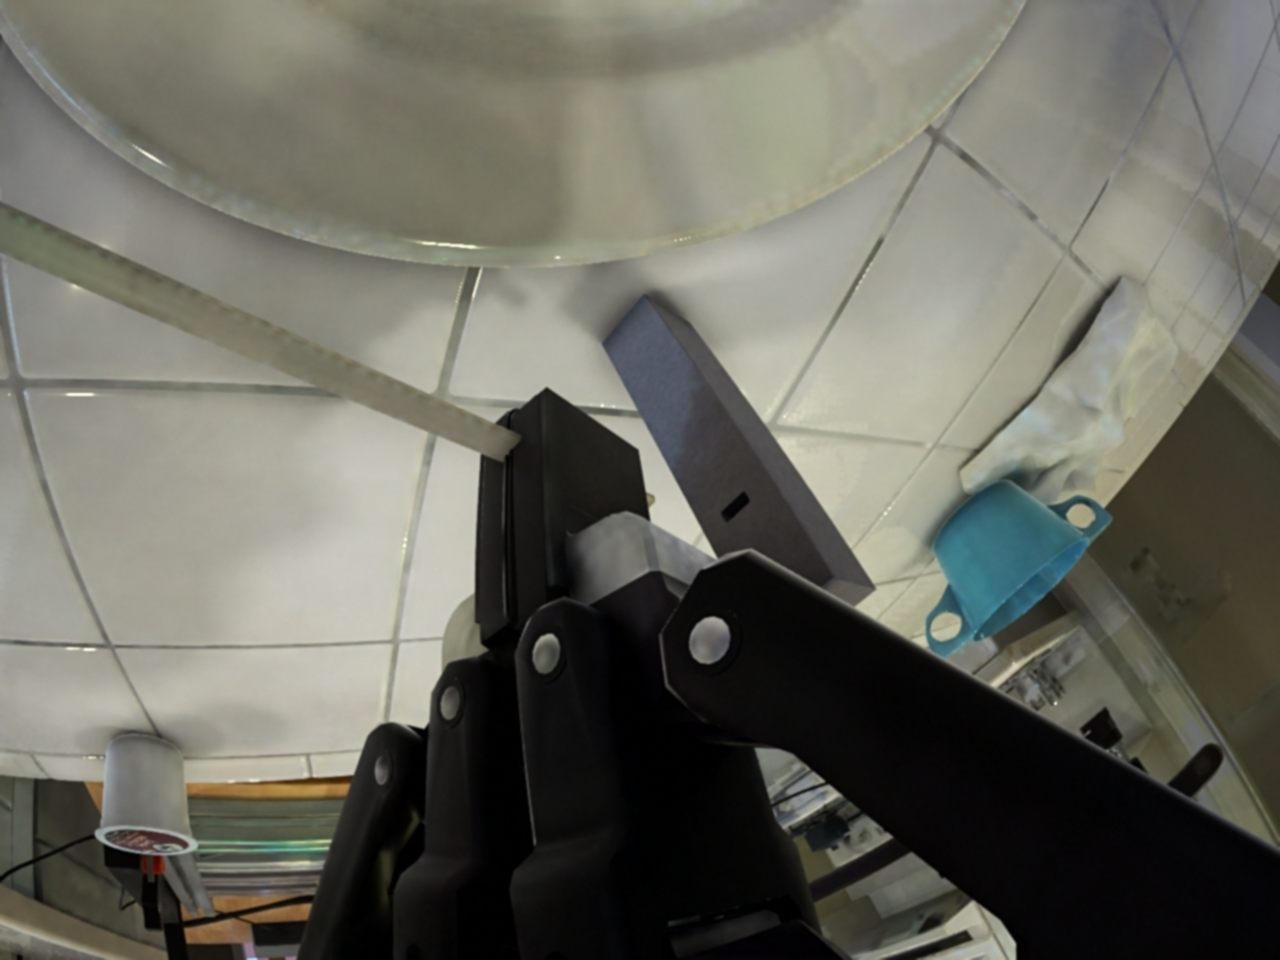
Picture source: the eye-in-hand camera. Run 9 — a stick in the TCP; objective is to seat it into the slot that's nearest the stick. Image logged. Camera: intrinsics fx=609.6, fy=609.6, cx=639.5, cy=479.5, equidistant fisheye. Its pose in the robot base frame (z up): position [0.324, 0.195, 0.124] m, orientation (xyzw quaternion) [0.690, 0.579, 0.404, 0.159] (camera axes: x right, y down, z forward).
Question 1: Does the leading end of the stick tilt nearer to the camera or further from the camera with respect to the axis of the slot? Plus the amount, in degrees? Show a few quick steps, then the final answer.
Leading end at x=646, y=506
50 mm back along its center line: x=409, y=407
If it were straight, that would be at x=388, y=424
The difference has a component of 11.9 px nearer to the camera
At about 2.52 px/mm, that's 11.9 / 2.52 = 4.7 mm
Its tail end leans asin(4.7 / 50) = 5° that way, so its leading end points further from the camera
Final answer: 5° further
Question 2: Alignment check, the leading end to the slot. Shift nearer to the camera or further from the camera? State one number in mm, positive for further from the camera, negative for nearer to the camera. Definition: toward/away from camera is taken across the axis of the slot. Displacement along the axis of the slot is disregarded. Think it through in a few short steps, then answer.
Leading end at x=646, y=506, slot at x=735, y=507
Gap along the axis ≈ 12.5 mm
Pushed straight in, it lands at x=690, y=519
Its miss has a component of 38.1 px further from the camera
Scale that way ≈ 4.05 px/mm
Offset = 38.1 / 4.05 = 9.4 mm
Final answer: -9.4
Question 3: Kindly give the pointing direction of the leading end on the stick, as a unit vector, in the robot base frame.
[0.74, 0.67, -0.05]
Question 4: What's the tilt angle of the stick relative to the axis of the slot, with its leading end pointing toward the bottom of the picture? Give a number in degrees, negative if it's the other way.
+3
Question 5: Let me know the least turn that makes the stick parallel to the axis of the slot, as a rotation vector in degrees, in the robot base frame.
[2, -2, 6]
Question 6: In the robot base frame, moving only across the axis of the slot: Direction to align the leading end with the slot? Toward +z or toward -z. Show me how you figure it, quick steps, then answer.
Move toward the bottom of the picture ≈ -5.0 mm, along [0.62, -0.56, 0.54]
Move further from the camera ≈ -9.4 mm, along [0.40, -0.36, -0.84]
z: -5.0 × 0.54 + -9.4 × -0.84 = 5.2 mm
Final answer: +z
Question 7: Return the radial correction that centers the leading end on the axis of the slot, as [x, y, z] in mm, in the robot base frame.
[-6.9, 6.2, 5.2]
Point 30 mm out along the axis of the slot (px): x=619, y=464
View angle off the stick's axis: 40°
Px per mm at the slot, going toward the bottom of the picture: 5.4
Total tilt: 6°
